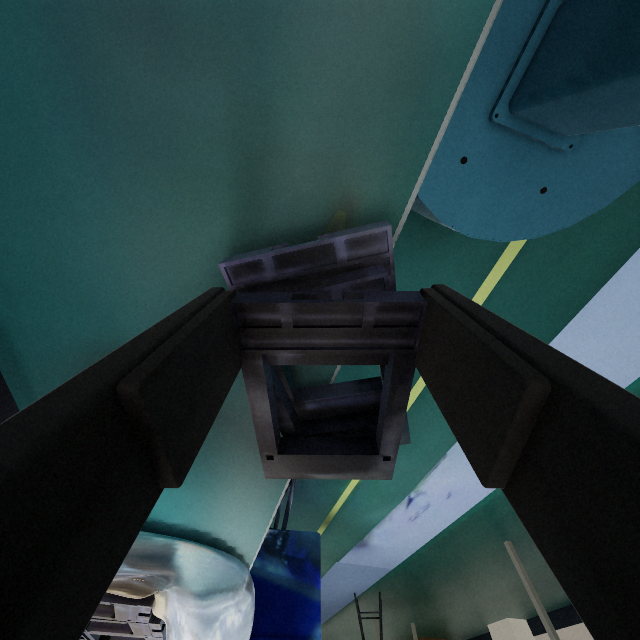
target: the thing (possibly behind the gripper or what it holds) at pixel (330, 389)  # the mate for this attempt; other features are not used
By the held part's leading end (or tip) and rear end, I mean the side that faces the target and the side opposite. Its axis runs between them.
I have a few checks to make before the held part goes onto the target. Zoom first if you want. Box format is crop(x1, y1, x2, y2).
crop(150, 190, 520, 560)
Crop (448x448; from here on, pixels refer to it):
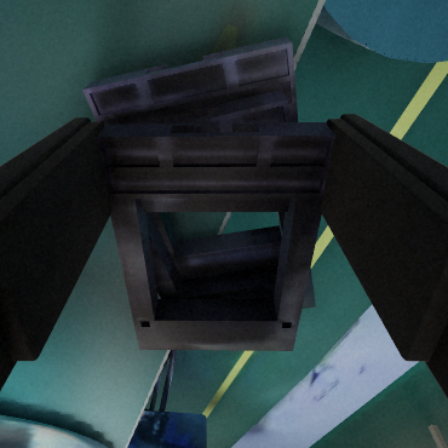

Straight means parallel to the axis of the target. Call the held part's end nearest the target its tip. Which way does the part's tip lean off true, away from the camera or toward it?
Away

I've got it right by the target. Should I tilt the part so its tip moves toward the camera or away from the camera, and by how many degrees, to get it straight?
Tip toward the camera, 2.1°

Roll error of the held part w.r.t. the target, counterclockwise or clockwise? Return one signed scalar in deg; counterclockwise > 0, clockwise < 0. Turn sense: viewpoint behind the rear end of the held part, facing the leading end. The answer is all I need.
-13.7

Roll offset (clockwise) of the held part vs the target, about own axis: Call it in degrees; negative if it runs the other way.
+13.7

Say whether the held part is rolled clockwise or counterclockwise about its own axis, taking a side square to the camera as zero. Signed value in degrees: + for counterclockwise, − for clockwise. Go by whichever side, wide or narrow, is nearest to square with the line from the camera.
-0.2

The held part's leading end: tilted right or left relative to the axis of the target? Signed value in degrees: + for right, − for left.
+0.2

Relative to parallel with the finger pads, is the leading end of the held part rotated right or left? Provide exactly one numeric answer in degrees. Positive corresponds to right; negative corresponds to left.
+0.3
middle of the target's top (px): (218, 241)
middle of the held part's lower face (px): (215, 247)
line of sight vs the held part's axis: 45.1°
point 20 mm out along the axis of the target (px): (219, 302)
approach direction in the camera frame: [0.01, -0.51, 0.86]
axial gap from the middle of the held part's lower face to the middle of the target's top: 2 mm
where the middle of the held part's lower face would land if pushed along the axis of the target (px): (215, 242)
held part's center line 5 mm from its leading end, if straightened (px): (215, 260)
